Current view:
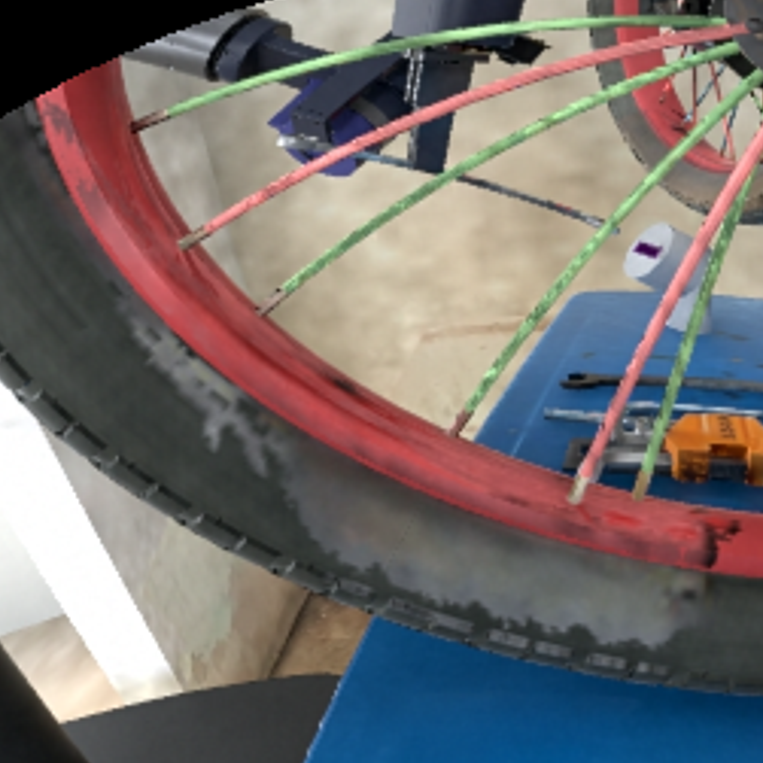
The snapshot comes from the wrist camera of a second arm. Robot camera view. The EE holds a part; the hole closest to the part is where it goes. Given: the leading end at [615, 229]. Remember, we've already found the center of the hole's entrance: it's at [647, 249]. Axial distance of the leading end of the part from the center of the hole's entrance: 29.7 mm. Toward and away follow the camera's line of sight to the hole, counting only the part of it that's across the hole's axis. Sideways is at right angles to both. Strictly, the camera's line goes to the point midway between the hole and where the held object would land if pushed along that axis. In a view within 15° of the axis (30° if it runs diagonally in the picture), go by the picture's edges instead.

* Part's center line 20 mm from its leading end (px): [590, 219]
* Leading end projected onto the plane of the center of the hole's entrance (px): [649, 246]
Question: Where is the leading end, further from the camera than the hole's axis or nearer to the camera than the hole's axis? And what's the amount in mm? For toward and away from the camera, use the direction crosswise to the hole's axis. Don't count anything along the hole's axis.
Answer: Hard to tell from this view: somewhere between 17 mm nearer and 3 mm further. A closer look or another angle would help.
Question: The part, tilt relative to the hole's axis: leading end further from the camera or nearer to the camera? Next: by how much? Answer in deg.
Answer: 1.3° further
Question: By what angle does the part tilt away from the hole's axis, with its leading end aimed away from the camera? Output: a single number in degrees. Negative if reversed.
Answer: 1.3
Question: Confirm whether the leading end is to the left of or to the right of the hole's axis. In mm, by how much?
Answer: Unclear from this view: somewhere between 5 mm left and 6 mm right. A closer look or another angle would help.
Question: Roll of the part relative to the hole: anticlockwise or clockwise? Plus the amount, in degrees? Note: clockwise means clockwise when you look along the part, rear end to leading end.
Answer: Unclear from this view: somewhere between 43.0° clockwise and 4.0° clockwise. I'd look again from closer, or from another side.
